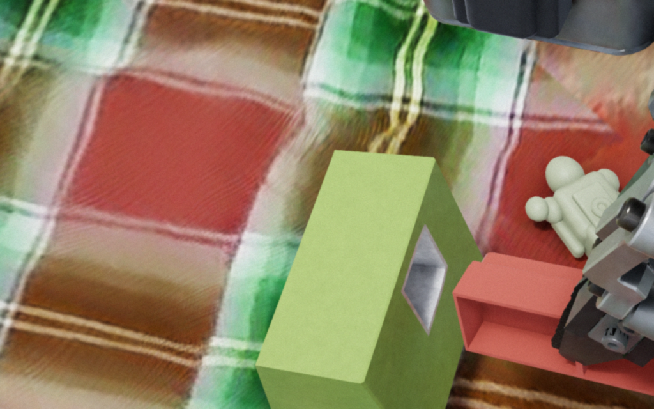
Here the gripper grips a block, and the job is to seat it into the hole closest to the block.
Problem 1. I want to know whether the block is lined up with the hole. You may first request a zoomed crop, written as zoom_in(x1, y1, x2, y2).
zoom_in(374, 129, 654, 409)
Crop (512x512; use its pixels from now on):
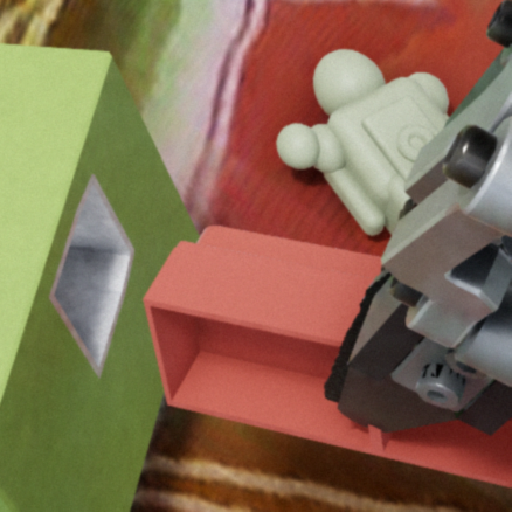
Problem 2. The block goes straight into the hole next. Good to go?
Not yet. Tilt the block's tail end 4 degrees toward the top of the picture and 4 degrees to the far side, pivoting on its leading end. Twist it 17 degrees counterclockwise, as seen from its tail end. Move the block 3.6 mm toward the top of the picture and 2.1 mm to the far side. Then guide it straight in.
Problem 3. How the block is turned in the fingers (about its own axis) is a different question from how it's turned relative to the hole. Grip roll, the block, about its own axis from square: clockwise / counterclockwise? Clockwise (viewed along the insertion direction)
Clockwise
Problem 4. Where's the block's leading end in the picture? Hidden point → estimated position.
(181, 310)
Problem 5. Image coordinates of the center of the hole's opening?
(95, 275)
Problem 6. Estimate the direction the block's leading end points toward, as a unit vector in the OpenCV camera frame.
[-0.85, -0.16, 0.51]
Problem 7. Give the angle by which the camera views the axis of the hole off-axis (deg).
68 degrees
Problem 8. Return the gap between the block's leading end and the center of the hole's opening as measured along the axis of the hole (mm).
15.3 mm
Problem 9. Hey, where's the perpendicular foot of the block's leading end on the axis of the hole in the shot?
(188, 286)
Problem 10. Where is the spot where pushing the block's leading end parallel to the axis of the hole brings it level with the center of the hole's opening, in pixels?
(87, 297)
